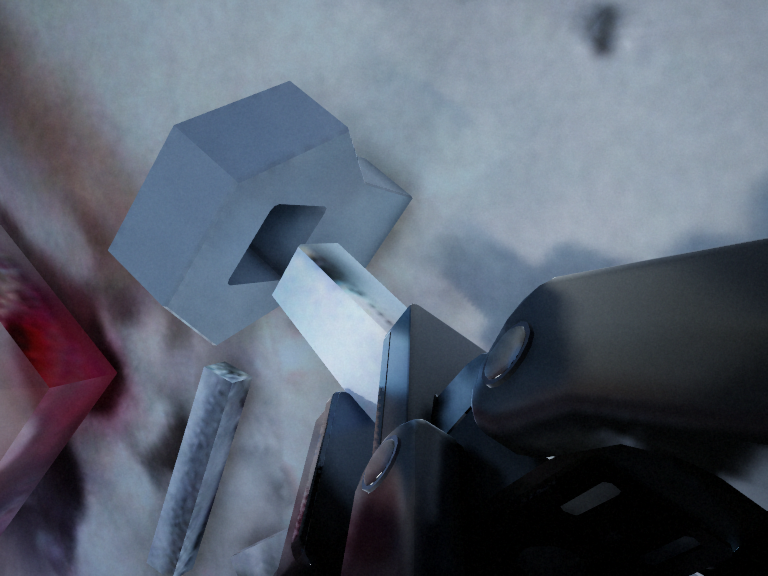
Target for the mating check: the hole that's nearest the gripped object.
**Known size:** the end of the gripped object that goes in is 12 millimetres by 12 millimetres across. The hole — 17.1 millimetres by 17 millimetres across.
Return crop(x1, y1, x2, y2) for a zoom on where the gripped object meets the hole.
crop(180, 140, 430, 390)
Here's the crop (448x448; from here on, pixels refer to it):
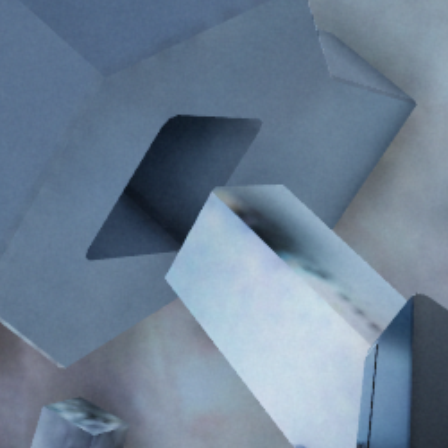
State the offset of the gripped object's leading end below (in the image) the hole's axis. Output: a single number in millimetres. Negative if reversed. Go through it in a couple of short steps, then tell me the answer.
Leading end at (222,227), hole at (177,187)
Gap along the axis ≈ 6.5 mm
Pushed straight in, it lands at (177,186)
Its miss has a component of 1.7 px up in the image
Scale that way ≈ 10.28 px/mm
Offset = 1.7 / 10.28 = 0.2 mm
Answer: -0.2
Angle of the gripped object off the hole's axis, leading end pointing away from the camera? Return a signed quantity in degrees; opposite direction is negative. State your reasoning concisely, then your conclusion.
If it were straight, the gripped object would be seen about 66° from end-on
It's seen about 63° from end-on
Its tail end leans 66 - 63 = 3° toward the camera, so its leading end points away from the camera
Answer: 3
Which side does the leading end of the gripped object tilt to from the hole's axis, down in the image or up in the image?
Up
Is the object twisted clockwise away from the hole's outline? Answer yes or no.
No
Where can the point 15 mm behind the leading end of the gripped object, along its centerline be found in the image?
(321,335)
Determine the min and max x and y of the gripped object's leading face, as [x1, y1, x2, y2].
[154, 183, 288, 272]
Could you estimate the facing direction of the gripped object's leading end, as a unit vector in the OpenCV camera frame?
[-0.64, -0.67, 0.37]
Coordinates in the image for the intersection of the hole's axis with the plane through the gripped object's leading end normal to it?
(222,229)
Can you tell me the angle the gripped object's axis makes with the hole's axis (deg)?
6
